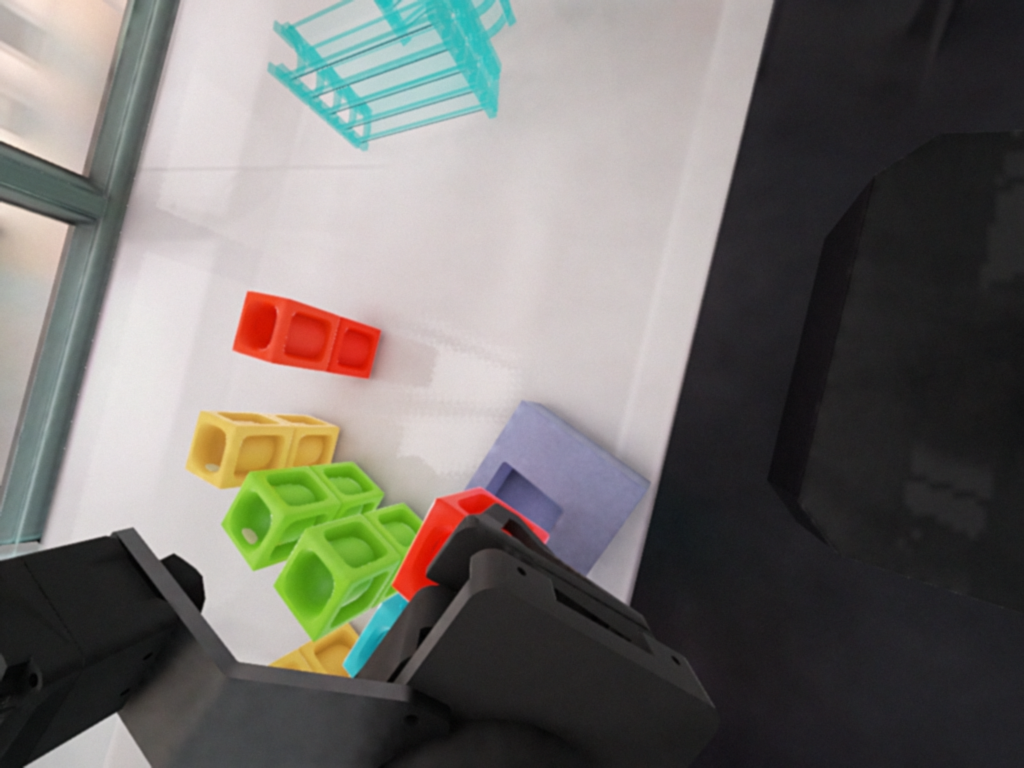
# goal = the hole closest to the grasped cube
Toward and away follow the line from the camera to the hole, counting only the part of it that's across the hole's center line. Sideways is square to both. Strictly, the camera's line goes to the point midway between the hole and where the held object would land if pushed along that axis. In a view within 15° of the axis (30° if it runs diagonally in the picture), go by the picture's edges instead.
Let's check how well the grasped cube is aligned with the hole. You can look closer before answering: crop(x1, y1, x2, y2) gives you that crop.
crop(310, 440, 600, 730)
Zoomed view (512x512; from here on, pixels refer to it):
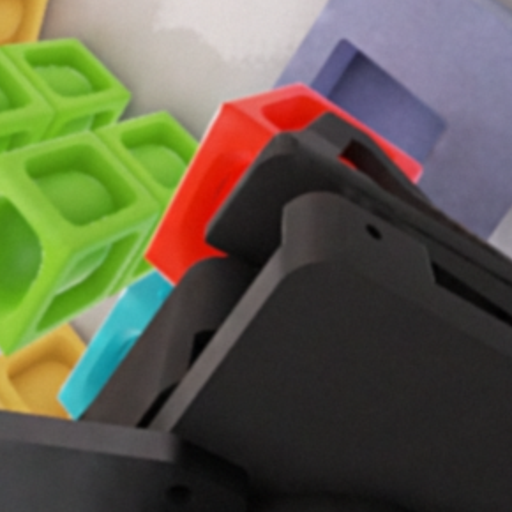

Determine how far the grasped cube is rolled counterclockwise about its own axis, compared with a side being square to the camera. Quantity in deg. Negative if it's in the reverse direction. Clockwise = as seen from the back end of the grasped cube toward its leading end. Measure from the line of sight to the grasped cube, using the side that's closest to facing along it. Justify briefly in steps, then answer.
Across its leading end, its midline runs from [266, 144] to [389, 235]
Square to the camera, that would run from [288, 119] to [364, 261]
So it's rolled about 27° counterclockwise
=> 27

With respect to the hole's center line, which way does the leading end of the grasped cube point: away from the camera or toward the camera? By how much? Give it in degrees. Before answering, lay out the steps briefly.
Leading end at [325, 187]
10 mm back along its center line: [311, 197]
If it were straight, that would be at [309, 198]
The difference has a component of 1.5 px toward the camera
At about 3.22 px/mm, that's 1.5 / 3.22 = 0.5 mm
Its back end leans asin(0.5 / 10) = 3° that way, so its leading end points away from the camera
=> Away, 3 deg

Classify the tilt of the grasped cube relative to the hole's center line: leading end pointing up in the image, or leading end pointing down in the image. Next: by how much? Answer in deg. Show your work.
Leading end at [325, 187]
10 mm back along its center line: [311, 197]
If it were straight, that would be at [309, 198]
The difference has a component of 0.2 px up in the image
At about 3.85 px/mm, that's 0.2 / 3.85 = 0.1 mm
Its back end leans asin(0.1 / 10) = 1° that way, so its leading end points down in the image
=> Down, 1 deg

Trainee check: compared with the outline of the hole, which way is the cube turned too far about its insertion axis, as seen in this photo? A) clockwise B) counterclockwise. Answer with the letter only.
B

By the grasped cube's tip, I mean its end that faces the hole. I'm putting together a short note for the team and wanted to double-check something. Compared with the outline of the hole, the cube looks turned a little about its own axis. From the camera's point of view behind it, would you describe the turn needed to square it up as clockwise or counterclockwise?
Clockwise

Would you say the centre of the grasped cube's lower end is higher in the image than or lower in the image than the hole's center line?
Lower

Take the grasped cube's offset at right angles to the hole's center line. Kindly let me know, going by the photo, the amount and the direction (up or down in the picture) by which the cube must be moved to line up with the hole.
Up, 9.6 mm
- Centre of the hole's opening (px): [357, 132]
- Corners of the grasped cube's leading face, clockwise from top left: [300, 79], [425, 166], [352, 304], [233, 207]
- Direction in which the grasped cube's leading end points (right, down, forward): [0.35, 0.13, 0.93]
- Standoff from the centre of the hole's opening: 34.9 mm
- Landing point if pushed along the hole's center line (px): [370, 159]
